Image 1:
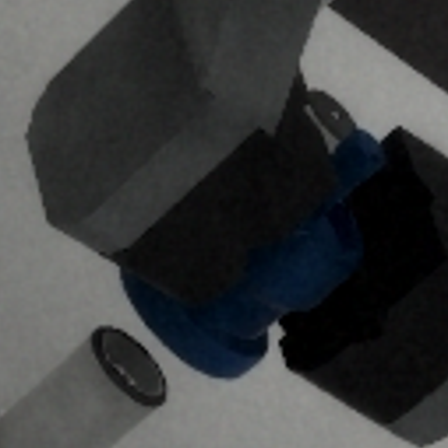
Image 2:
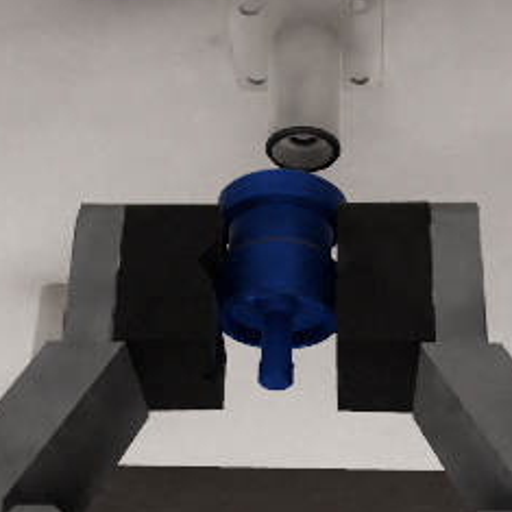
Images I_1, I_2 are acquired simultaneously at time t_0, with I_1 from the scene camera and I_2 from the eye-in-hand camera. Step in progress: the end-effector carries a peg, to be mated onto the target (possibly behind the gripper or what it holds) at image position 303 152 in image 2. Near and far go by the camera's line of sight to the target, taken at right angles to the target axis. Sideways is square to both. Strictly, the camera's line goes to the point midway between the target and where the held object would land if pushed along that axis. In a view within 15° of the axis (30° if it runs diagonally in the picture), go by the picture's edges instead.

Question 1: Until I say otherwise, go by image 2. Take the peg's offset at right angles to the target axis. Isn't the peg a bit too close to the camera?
No
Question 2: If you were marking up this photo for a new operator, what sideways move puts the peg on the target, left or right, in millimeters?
Right, 2.1 mm
